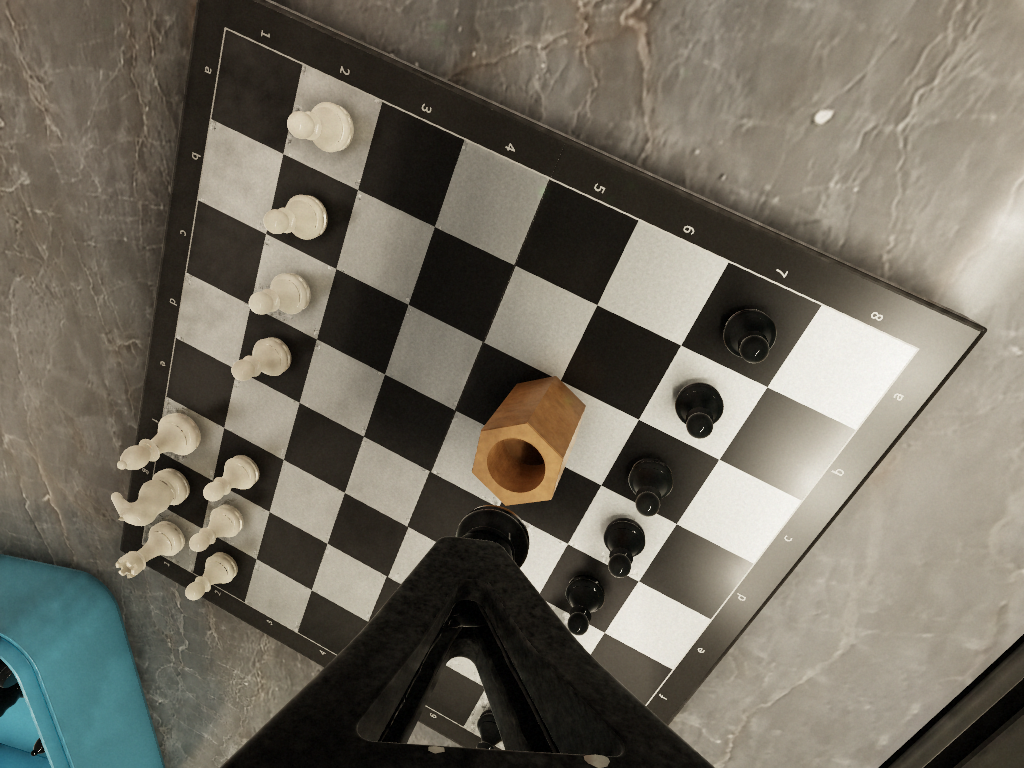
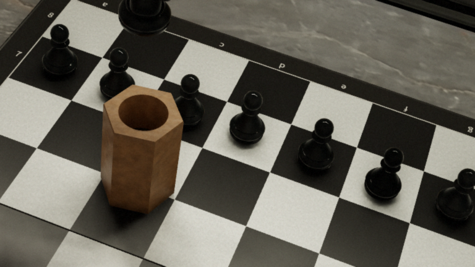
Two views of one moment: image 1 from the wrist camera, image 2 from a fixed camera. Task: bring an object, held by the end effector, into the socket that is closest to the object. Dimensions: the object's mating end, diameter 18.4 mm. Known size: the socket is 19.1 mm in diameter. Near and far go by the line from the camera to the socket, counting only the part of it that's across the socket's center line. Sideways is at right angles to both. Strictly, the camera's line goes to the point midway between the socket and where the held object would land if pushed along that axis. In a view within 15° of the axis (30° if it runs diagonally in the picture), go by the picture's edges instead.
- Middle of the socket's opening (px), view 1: (515, 465)
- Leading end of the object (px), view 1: (496, 533)
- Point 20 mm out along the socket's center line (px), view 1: (497, 498)
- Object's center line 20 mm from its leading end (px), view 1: (471, 584)
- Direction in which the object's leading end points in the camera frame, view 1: [0.26, -0.35, 0.90]
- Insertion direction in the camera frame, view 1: [0.27, -0.34, 0.90]
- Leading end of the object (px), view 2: (143, 21)
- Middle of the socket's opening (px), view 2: (143, 112)
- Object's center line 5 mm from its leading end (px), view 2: (144, 10)
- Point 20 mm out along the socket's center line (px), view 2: (146, 74)
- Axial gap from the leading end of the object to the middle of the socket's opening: 40.1 mm
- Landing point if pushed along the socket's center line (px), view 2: (137, 101)
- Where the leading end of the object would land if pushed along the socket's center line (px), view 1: (534, 461)
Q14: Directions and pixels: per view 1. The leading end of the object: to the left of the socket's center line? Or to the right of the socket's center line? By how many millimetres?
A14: Right, 4.3 mm
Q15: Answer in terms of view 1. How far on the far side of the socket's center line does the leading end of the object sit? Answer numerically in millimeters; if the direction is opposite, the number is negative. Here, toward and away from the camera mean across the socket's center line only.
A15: -4.6
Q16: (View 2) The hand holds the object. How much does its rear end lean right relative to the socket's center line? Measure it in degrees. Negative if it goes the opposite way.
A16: 1
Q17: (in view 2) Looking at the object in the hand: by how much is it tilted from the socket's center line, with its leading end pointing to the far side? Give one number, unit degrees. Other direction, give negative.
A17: -1
